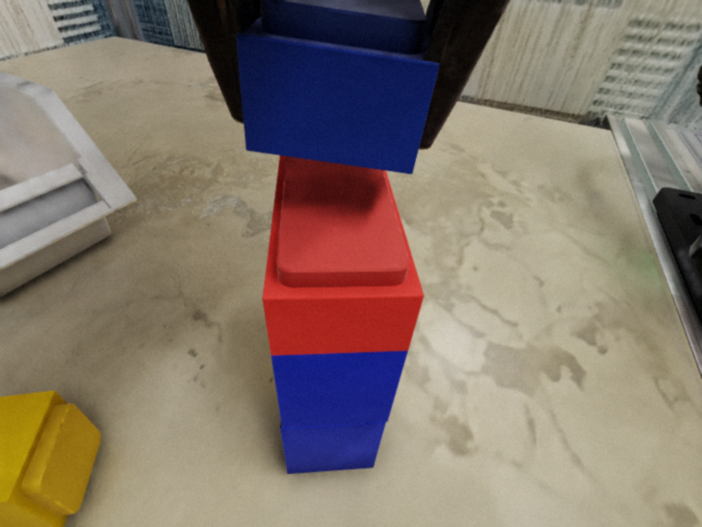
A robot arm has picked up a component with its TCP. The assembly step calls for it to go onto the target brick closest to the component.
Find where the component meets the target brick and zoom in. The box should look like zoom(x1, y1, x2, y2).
zoom(120, 0, 550, 430)
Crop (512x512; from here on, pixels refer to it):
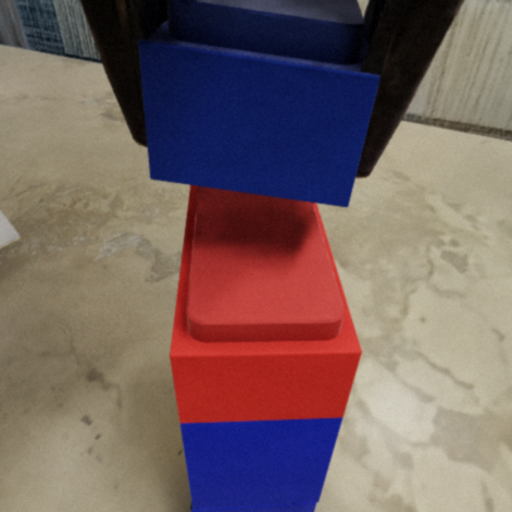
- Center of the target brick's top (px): [258, 225]
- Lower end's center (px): [260, 153]
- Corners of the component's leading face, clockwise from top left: [194, 111], [342, 133], [348, 208], [149, 179]
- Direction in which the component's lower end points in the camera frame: [-0.11, 0.73, 0.68]
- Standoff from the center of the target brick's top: 15.5 mm
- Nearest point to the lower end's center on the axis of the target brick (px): [261, 152]
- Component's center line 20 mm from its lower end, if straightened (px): [265, 26]
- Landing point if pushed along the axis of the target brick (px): [257, 225]
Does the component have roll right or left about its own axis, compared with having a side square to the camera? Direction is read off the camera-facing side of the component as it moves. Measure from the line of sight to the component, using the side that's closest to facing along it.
Left
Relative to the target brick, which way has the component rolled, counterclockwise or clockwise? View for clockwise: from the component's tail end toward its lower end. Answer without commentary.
Clockwise
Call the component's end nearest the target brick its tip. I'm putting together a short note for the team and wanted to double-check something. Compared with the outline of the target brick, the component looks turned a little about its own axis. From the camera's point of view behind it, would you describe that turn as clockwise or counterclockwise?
Clockwise
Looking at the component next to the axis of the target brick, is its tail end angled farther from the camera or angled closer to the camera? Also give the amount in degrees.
0 degrees
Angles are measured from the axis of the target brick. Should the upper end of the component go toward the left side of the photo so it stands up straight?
Yes
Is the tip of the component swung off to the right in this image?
No.
